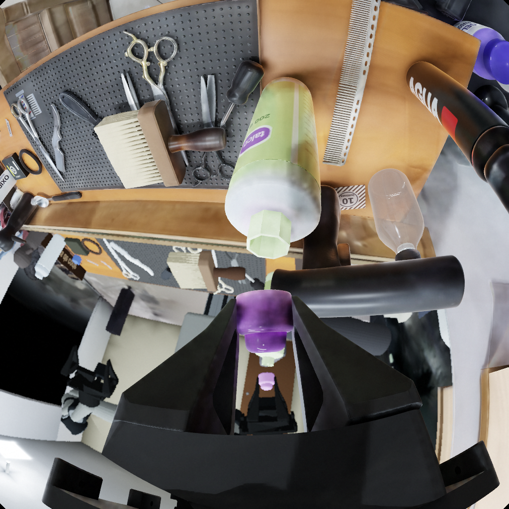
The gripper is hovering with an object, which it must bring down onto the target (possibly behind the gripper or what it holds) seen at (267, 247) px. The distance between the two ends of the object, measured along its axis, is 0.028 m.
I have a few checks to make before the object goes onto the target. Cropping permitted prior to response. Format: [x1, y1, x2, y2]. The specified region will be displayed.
[140, 180, 340, 380]
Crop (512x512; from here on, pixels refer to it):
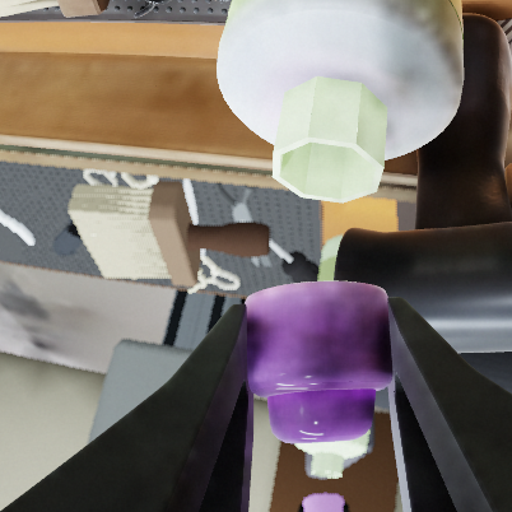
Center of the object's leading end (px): (315, 296)
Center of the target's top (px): (326, 172)
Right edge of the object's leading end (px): (386, 292)
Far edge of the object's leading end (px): (311, 311)
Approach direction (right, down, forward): [0.14, -0.84, 0.53]
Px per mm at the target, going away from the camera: 2.9
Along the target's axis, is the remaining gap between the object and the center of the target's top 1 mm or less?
No
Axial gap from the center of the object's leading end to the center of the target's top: 21 mm
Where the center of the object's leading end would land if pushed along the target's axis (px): (328, 205)
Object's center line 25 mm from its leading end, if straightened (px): (297, 424)
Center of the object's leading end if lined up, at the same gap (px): (312, 269)
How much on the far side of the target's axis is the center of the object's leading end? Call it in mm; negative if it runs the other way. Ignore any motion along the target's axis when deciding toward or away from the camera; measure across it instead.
12
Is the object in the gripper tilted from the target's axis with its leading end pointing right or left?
Left
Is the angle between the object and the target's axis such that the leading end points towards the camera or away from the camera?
Towards
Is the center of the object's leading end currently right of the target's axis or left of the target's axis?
Right
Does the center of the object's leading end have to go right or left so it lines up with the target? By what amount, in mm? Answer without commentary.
Left, 1 mm
